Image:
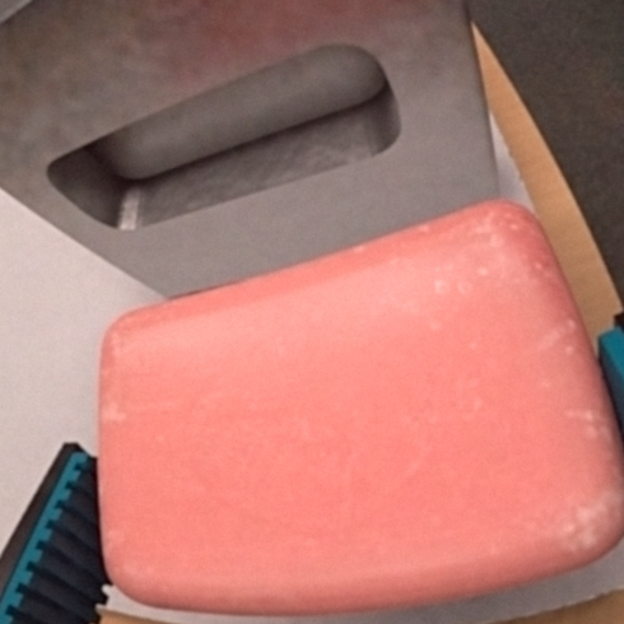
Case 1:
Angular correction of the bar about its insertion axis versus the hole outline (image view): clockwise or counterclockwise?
counterclockwise

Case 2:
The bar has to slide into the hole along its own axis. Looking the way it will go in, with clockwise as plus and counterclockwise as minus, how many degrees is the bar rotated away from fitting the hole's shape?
+2°

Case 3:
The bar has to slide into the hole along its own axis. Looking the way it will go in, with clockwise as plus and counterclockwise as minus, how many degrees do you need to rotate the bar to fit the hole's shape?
-2°

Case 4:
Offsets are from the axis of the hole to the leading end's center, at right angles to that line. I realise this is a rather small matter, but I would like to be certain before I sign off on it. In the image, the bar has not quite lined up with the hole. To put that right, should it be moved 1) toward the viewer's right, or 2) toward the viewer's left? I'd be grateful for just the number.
2

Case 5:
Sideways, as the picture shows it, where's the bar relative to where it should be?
Too far right

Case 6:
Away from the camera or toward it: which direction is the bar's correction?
Away from the camera.

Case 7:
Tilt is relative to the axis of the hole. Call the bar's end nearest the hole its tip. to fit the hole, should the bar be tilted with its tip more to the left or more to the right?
right
